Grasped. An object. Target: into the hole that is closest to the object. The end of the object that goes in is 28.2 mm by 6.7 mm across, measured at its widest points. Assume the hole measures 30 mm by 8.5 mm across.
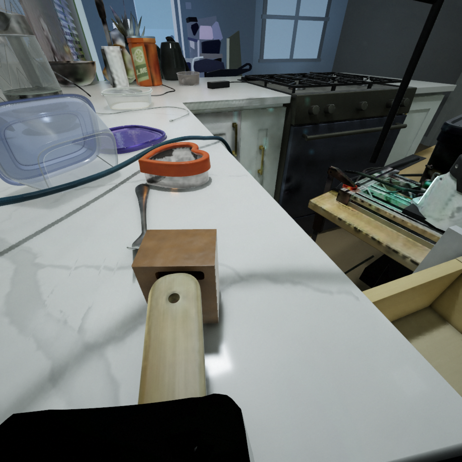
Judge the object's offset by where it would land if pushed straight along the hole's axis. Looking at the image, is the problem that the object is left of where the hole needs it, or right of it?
It's left of it.

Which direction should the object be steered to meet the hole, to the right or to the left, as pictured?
It should be steered to the right.

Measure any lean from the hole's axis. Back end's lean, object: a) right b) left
a

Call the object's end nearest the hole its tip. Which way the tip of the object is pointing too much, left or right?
It points too much to the left.

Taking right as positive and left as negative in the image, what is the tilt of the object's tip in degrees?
-8°

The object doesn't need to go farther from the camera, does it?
Yes, it does.

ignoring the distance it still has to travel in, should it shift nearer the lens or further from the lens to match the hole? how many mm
further from the lens, 3.1 mm
